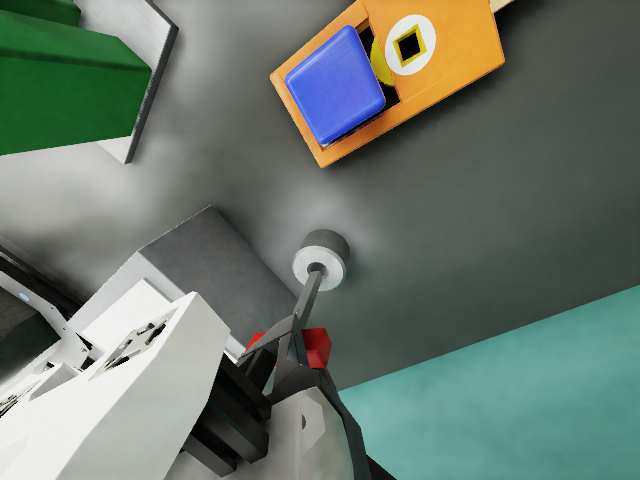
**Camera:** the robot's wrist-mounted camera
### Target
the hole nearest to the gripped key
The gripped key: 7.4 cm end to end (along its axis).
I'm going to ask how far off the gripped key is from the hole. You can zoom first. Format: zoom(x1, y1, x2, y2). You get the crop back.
zoom(260, 220, 360, 320)
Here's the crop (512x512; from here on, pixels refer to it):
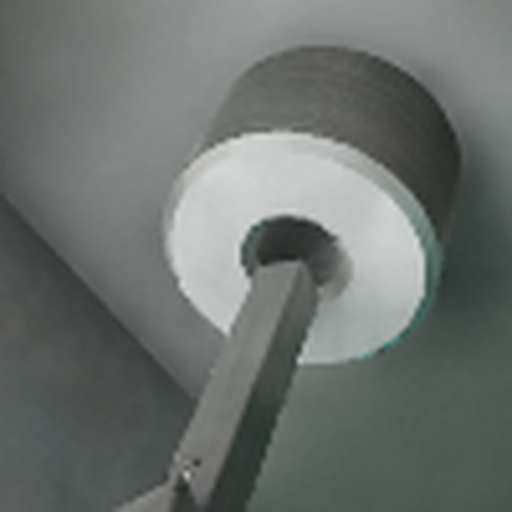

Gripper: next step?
It's lined up and straight, so slide it straight in.
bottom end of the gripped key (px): (289, 282)
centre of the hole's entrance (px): (295, 261)
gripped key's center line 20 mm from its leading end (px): (254, 370)
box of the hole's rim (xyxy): [244, 217, 347, 304]
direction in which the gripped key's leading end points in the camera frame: [0.23, -0.48, 0.85]
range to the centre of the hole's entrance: 19.3 cm
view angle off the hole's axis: 39.4°
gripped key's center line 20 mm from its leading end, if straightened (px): (256, 371)
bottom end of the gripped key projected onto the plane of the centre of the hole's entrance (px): (297, 262)
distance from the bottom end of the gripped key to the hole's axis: 0.2 mm
